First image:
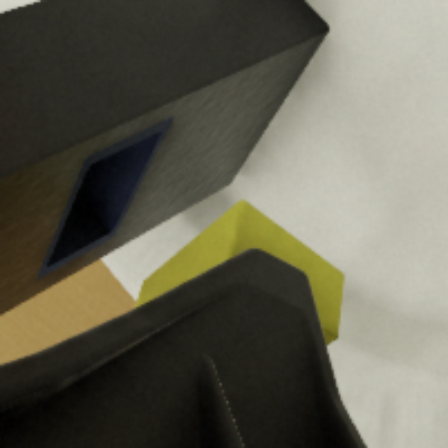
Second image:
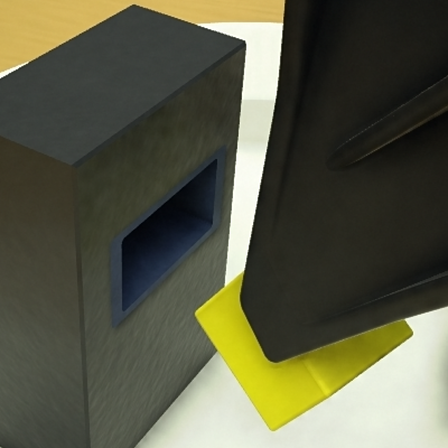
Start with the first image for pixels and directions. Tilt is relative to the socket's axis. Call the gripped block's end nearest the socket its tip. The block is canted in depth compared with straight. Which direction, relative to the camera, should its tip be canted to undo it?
Away from the camera

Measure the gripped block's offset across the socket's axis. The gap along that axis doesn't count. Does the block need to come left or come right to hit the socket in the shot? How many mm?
Left, 2.5 mm

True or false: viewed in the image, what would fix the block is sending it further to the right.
False

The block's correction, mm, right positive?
-2.5 mm

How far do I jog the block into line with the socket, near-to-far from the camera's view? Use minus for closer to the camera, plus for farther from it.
+1.7 mm

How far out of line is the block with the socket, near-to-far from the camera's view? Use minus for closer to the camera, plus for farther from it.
-1.7 mm

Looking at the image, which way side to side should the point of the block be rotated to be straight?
Right

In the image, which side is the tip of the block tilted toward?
Left

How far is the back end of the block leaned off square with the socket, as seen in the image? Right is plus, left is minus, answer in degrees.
14°
